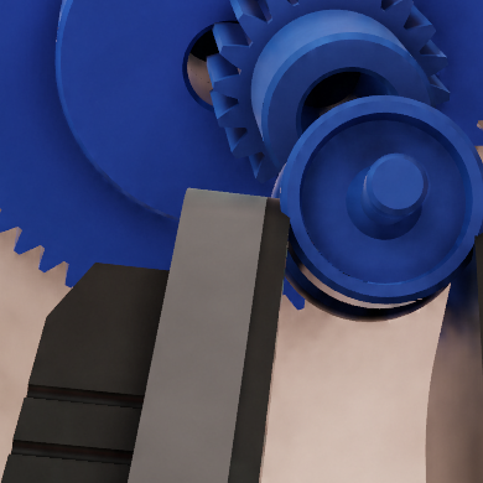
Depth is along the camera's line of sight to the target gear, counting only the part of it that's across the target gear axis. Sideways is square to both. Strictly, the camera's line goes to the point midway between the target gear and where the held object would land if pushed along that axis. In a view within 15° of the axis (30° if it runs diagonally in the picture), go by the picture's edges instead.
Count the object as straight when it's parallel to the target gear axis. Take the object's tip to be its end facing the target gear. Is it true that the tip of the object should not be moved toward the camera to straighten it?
No
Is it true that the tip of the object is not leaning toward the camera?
Yes
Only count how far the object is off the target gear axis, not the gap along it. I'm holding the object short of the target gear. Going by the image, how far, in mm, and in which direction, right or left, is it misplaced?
3 mm, left
